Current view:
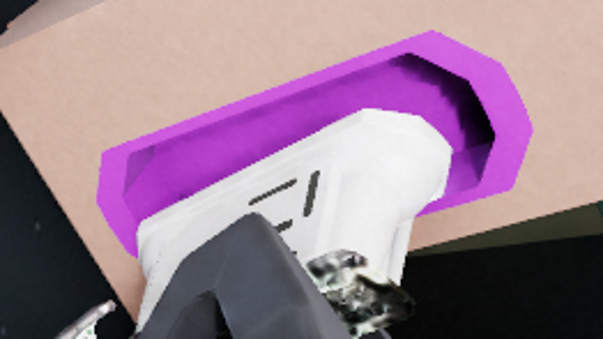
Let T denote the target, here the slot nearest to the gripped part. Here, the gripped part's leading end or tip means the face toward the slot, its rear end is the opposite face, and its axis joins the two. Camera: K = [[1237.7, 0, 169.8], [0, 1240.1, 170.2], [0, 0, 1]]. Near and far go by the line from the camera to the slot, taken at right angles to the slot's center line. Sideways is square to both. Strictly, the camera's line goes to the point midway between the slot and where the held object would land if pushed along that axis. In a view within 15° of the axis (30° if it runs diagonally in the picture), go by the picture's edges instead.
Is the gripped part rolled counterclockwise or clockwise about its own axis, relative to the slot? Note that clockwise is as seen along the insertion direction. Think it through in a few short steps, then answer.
Across its leading end, its midline runs from [243, 167] to [322, 235]
Matched to the slot, that would run from [251, 164] to [314, 237]
So it's rolled about 10° counterclockwise
Answer: Counterclockwise
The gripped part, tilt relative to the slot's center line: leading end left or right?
Left
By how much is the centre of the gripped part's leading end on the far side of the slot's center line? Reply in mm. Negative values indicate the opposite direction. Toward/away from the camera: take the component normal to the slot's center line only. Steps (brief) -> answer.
Leading end at [283, 202], slot at [293, 169]
Gap along the axis ≈ 4.2 mm
Pushed straight in, it lands at [291, 187]
Its miss has a component of 16.4 px away from the camera
Scale that way ≈ 5.45 px/mm
Offset = 16.4 / 5.45 = 3.0 mm
Answer: 3.0
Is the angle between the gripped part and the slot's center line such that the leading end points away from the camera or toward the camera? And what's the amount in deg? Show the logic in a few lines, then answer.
Leading end at [283, 202]
10 mm back along its center line: [271, 254]
If it were straight, that would be at [262, 239]
The difference has a component of 10.6 px away from the camera
At about 5.49 px/mm, that's 10.6 / 5.49 = 1.9 mm
Its rear end leans asin(1.9 / 10) = 11° that way, so its leading end points toward the camera
Answer: Toward, 11°
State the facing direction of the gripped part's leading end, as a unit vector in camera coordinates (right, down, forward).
[0.23, -0.73, 0.65]
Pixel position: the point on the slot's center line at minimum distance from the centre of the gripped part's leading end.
[285, 183]
